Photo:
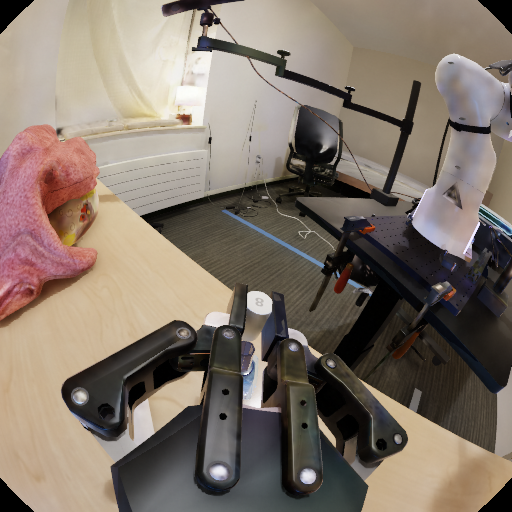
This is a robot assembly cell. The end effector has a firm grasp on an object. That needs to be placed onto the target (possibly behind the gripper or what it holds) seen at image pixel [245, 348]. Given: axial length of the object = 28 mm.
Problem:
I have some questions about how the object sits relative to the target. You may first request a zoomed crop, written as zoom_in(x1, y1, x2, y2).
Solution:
zoom_in(200, 260, 300, 360)
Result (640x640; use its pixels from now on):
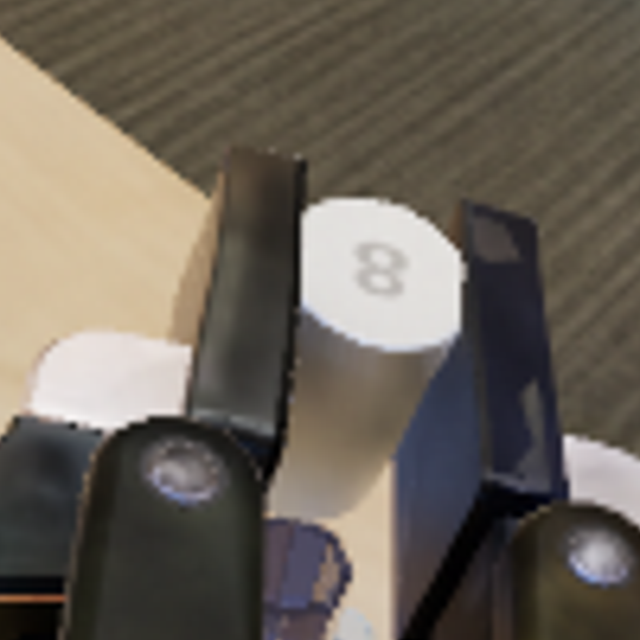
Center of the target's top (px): [289, 565]
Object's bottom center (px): [294, 445]
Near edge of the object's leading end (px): [277, 518]
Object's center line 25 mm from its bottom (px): [372, 287]
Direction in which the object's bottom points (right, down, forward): [-0.30, 0.76, 0.58]
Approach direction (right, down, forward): [-0.16, 0.81, 0.57]
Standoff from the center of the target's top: 16.1 mm
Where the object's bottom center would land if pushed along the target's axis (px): [275, 533]
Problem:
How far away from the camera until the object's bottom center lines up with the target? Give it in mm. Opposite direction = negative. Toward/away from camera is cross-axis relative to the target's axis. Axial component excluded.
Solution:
-3.6
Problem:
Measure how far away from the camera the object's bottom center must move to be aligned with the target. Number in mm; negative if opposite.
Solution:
-3.6
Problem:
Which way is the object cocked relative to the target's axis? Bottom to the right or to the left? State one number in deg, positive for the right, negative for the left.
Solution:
-9
